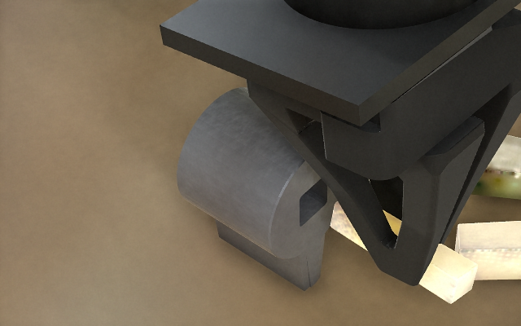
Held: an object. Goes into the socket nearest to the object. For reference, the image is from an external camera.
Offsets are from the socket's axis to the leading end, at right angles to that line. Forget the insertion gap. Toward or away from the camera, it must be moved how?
Toward the camera

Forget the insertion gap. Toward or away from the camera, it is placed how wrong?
Too far away from the camera

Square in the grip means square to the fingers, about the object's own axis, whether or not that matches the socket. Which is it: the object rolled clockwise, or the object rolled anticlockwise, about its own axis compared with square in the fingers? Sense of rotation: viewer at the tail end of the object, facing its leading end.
Clockwise

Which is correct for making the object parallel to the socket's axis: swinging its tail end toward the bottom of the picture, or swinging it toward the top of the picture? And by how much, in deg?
1° up

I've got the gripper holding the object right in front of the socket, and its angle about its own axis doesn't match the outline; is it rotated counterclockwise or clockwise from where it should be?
It's rotated 13° clockwise from where it should be.

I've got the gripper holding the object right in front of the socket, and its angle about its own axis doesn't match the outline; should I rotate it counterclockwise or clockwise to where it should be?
Rotate it 13° counterclockwise.

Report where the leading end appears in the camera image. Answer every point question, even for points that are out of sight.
(339, 209)

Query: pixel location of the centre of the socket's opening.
(313, 200)

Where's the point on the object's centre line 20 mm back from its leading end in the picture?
(391, 240)

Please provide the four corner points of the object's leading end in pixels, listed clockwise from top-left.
(333, 201), (350, 191), (345, 216), (328, 227)

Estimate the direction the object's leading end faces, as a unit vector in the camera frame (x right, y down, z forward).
[-0.75, -0.46, 0.47]

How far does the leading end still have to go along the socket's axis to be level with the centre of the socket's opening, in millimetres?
6.7 mm

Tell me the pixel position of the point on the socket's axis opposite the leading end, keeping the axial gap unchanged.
(330, 210)

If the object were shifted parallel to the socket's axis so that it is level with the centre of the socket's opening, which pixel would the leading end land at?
(322, 199)
